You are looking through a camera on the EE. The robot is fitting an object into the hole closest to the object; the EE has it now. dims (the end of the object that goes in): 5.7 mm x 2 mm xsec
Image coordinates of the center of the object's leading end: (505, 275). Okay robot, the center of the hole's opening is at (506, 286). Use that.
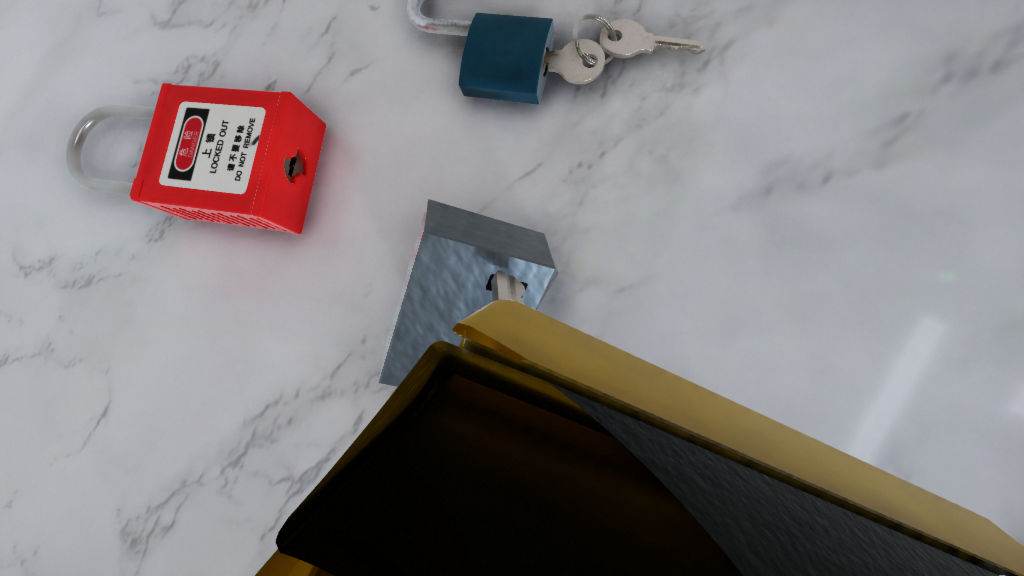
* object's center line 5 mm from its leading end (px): (507, 291)
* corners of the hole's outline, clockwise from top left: (491, 273), (528, 283), (521, 298), (484, 289)
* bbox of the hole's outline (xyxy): [484, 273, 528, 298]
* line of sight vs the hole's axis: 33°
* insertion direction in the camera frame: [-0.09, -0.54, 0.84]
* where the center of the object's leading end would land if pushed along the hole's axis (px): (504, 269)
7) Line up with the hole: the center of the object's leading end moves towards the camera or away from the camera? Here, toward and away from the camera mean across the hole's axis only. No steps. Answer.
away
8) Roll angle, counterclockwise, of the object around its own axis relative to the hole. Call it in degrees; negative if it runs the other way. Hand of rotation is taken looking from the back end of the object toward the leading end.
-7
